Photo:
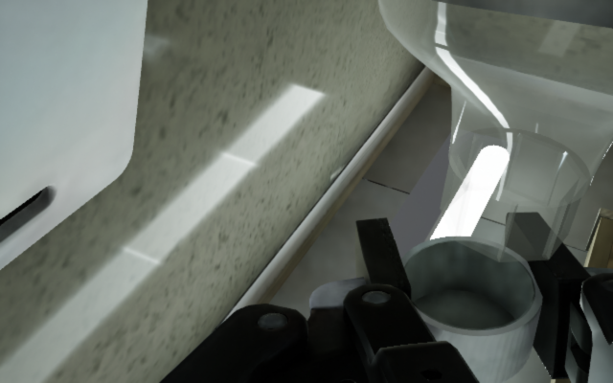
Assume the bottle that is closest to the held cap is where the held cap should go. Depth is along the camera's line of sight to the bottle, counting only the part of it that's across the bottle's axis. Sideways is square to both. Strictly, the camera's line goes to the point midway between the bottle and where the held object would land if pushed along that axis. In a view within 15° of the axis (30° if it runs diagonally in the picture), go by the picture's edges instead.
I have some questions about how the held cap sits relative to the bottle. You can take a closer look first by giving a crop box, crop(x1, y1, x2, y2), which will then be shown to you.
crop(293, 63, 613, 383)
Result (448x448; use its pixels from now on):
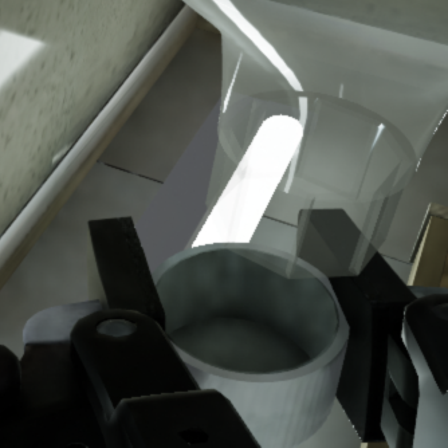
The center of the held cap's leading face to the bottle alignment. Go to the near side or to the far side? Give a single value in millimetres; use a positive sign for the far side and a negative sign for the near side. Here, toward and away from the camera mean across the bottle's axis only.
4
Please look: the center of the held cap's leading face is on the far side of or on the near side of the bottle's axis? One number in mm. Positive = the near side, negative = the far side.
4
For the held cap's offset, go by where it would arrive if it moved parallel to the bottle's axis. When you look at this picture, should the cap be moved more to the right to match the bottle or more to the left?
right
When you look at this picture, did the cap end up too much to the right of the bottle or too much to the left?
left
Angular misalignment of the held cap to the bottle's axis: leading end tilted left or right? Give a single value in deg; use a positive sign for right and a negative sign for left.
-5
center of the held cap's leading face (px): (244, 306)
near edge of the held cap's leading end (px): (224, 378)
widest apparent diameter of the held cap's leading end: 211 px
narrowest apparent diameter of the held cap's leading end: 138 px
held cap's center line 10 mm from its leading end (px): (237, 354)
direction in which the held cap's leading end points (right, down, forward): [-0.03, -0.81, -0.59]
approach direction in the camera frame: [0.05, -0.80, -0.60]
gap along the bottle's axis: 14 mm
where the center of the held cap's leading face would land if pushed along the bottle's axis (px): (263, 232)
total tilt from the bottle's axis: 5°
